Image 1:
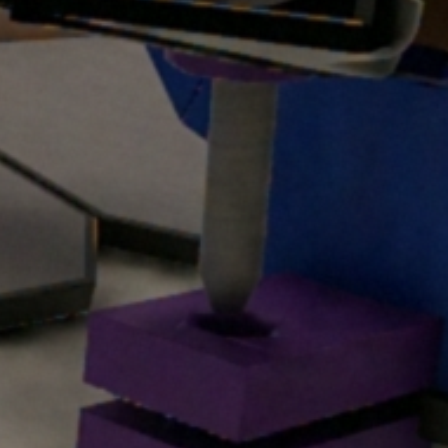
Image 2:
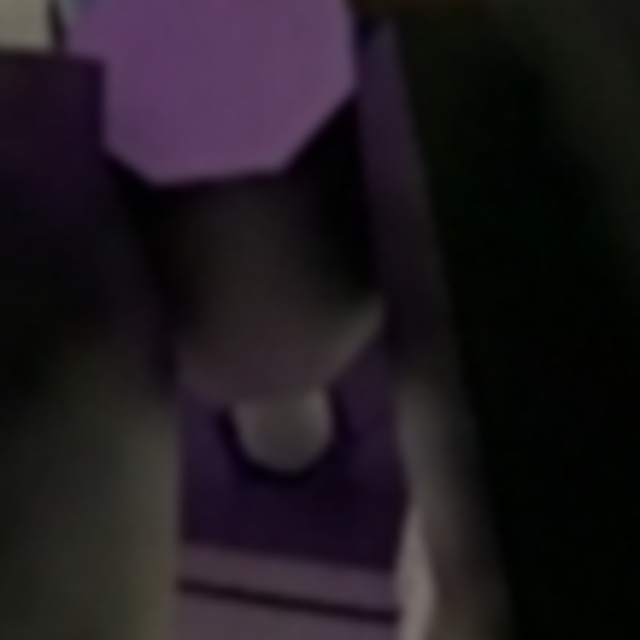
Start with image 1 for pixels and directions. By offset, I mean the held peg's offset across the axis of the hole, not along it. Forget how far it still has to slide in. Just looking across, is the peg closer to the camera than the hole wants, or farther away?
closer
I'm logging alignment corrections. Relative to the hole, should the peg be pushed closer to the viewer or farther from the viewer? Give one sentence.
It should be pushed farther from the viewer.
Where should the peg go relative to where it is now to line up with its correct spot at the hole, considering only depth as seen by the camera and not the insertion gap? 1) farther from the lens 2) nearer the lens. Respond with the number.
1
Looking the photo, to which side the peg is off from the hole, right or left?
Left
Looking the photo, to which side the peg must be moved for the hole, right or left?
Right
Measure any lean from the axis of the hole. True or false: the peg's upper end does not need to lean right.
false
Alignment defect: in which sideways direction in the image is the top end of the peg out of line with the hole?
Left
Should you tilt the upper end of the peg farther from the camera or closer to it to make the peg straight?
farther
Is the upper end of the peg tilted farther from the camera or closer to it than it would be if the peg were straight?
closer
